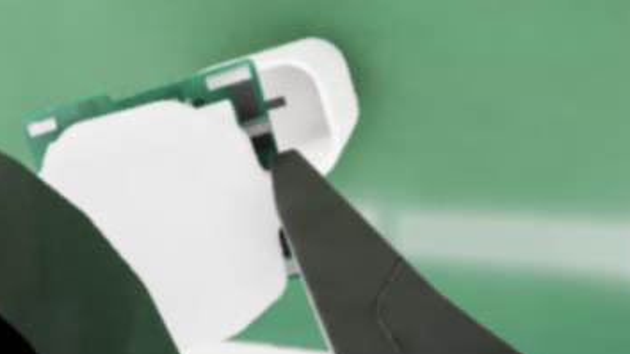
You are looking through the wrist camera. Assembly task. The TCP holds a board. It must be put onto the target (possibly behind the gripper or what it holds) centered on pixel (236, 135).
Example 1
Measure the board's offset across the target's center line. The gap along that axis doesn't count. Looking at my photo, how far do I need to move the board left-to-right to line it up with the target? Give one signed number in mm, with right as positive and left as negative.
-3.3 mm
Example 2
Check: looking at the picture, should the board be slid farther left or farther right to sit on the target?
Farther left
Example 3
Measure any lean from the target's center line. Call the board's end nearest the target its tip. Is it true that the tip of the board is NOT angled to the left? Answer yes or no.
no
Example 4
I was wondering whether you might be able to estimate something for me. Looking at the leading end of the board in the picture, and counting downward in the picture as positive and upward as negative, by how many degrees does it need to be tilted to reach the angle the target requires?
+6.5°
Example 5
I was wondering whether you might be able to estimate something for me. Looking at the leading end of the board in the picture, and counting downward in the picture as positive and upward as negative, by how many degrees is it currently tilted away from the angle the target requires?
-6.5°
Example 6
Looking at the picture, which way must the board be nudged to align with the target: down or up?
Down
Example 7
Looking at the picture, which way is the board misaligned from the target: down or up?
Up
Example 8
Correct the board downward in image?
Yes
